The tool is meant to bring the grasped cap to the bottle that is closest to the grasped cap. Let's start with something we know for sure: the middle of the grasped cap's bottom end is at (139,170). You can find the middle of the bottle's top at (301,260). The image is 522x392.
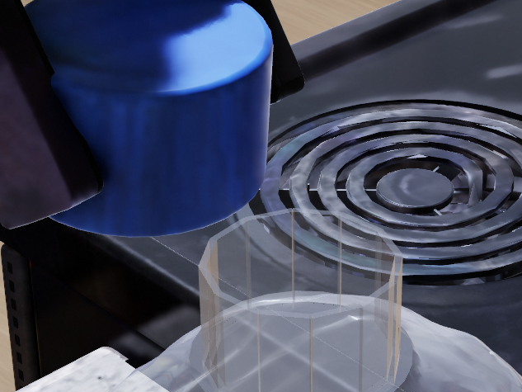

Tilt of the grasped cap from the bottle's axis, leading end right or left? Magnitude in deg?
Left, 3 degrees
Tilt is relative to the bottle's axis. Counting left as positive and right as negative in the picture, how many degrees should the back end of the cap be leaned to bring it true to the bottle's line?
3°
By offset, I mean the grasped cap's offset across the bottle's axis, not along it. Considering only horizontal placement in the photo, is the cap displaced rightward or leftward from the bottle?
It's displaced leftward.
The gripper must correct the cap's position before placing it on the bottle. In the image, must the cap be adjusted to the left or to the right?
To the right
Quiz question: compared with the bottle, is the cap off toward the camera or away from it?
Toward it
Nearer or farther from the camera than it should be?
nearer
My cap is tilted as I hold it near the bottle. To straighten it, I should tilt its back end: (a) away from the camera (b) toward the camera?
a
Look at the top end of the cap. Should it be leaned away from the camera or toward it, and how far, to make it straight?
Away from the camera, 3 degrees
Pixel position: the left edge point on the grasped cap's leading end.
(10,168)
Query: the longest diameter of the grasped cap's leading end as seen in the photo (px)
254 px
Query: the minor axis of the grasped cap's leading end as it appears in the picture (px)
133 px
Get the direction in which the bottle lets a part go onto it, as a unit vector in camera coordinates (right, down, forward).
[-0.03, 0.86, 0.50]
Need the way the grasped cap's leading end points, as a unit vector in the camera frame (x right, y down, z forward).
[-0.09, 0.84, 0.53]
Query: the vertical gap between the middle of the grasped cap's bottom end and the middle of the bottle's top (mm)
22.2 mm
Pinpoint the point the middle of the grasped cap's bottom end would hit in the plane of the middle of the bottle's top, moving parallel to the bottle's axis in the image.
(146,281)
